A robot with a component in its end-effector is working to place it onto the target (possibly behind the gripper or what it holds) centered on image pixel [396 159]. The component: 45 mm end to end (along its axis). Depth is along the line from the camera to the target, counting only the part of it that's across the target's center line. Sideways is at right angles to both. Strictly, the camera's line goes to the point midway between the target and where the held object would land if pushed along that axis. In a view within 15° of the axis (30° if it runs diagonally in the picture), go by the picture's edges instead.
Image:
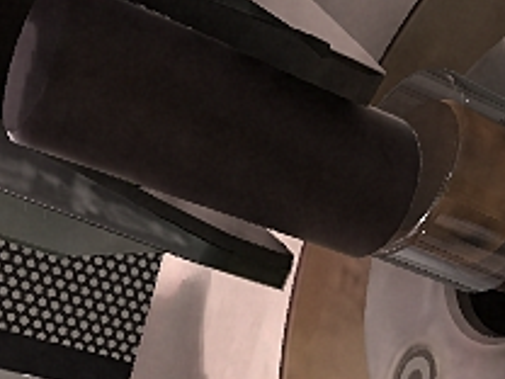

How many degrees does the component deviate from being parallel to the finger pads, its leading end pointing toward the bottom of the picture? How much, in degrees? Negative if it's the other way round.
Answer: -0.1
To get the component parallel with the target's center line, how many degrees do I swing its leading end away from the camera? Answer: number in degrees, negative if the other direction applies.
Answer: 0.0
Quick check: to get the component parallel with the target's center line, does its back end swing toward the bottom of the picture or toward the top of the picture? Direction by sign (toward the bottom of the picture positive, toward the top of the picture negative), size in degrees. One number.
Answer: -1.3
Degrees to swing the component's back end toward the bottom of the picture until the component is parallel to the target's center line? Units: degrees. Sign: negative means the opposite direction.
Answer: -1.3
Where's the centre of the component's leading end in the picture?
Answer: [378, 190]
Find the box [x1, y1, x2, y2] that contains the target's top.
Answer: [339, 65, 461, 253]
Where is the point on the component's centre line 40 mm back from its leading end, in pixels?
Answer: [75, 73]
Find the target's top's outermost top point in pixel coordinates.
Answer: [435, 65]
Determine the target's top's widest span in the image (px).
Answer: 198 px
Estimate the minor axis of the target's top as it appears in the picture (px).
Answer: 100 px
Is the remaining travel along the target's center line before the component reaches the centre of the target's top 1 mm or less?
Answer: Yes
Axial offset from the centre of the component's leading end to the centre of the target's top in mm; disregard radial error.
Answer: 0.6 mm
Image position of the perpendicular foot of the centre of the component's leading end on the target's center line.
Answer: [393, 157]
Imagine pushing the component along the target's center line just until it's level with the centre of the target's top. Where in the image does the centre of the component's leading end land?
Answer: [382, 191]
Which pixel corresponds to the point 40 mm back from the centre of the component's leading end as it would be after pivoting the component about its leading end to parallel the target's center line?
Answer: [78, 65]
